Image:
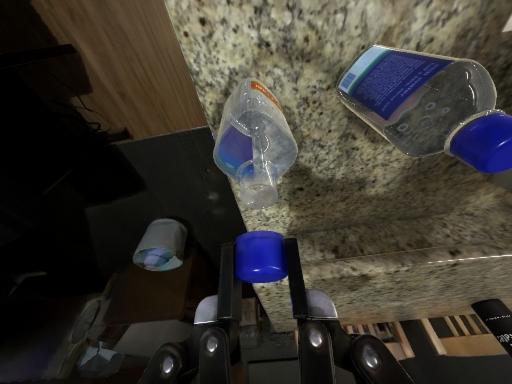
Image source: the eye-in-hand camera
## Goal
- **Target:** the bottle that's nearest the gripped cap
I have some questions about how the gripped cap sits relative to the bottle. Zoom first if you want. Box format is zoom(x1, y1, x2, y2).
zoom(170, 140, 310, 280)
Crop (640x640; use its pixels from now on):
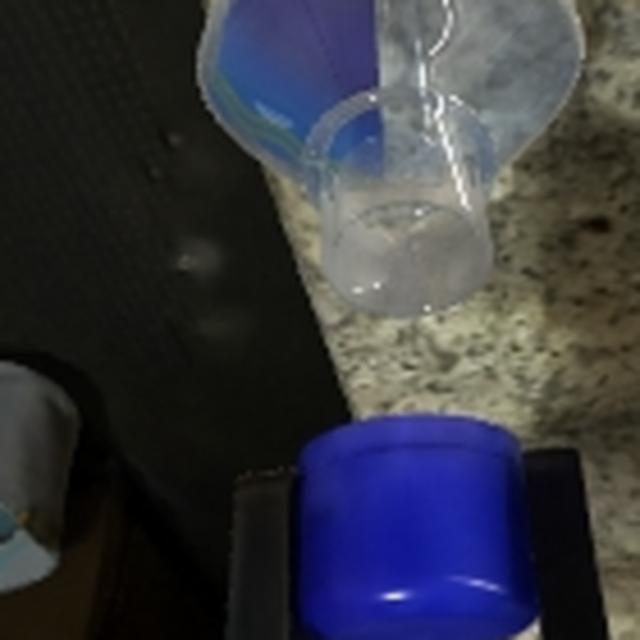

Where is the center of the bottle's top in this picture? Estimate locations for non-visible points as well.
[407, 260]

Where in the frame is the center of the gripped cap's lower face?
[410, 458]

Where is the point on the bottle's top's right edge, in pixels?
[494, 253]

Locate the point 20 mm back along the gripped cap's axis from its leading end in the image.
[419, 616]

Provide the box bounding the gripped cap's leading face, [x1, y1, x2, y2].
[297, 412, 523, 495]

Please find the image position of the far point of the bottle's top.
[411, 318]

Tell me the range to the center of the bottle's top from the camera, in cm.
12.2 cm

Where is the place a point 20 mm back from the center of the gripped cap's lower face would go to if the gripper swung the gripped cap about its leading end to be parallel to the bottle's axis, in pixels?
[420, 605]

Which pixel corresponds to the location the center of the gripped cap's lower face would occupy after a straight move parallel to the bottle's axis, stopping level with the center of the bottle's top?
[401, 325]

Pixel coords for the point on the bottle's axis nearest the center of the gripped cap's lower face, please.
[418, 395]

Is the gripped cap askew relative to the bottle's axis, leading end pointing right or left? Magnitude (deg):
right, 1°

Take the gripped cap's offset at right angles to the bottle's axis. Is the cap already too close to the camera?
No

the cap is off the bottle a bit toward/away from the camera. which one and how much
away, 14 mm

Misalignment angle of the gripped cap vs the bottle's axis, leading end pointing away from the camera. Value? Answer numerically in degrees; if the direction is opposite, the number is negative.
-12

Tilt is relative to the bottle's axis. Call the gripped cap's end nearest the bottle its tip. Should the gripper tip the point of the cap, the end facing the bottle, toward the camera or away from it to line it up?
Away from it
